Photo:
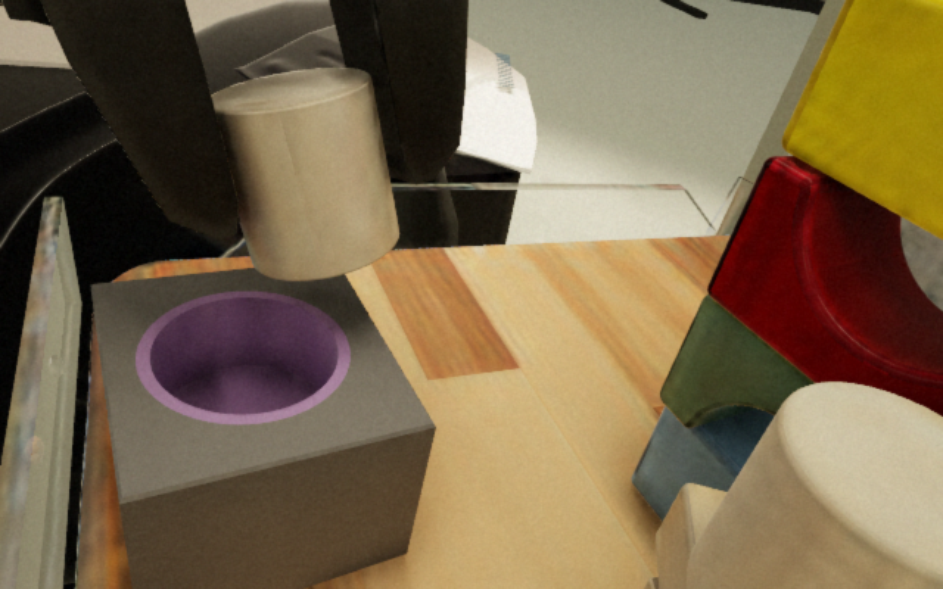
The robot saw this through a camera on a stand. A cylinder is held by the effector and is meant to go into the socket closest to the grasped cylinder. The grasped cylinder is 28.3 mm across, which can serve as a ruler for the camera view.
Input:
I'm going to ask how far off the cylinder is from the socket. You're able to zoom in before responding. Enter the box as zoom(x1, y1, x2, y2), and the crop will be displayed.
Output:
zoom(100, 60, 560, 520)
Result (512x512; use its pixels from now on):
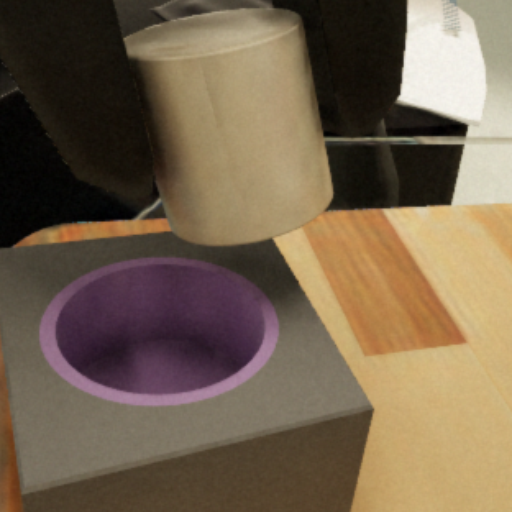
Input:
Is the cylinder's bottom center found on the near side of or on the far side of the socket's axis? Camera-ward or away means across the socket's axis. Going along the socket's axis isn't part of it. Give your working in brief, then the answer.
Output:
Bottom at (252,206), socket at (164,322)
Gap along the axis ≈ 14.4 mm
Pushed straight in, it lands at (247,273)
Its miss has a component of 52.3 px to the far side
Scale that way ≈ 3.59 px/mm
Offset = 52.3 / 3.59 = 14.6 mm
Final answer: Far side
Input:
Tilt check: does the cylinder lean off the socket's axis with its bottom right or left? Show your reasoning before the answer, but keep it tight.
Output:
Bottom at (252,206)
30 mm back along its center line: (210,31)
If it were straight, that would be at (267,38)
The difference has a component of 56.9 px left
At about 6.79 px/mm, that's 56.9 / 6.79 = 8.4 mm
Its tail end leans asin(8.4 / 30) = 16° that way, so its bottom points right
Final answer: Right
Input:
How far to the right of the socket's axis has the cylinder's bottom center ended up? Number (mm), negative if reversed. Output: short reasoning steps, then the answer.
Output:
Bottom at (252,206), socket at (164,322)
Gap along the axis ≈ 14.4 mm
Pushed straight in, it lands at (247,273)
Its miss has a component of 79.5 px right
Scale that way ≈ 5.96 px/mm
Offset = 79.5 / 5.96 = 13.3 mm
Final answer: +13.3
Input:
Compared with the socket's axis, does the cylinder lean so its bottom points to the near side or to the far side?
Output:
Near side
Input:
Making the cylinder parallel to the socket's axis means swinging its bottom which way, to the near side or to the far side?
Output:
Far side
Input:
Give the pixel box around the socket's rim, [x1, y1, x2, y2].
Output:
[55, 264, 265, 394]
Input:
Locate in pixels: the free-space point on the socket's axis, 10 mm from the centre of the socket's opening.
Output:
(165,274)
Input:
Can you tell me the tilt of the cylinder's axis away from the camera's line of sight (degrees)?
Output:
66
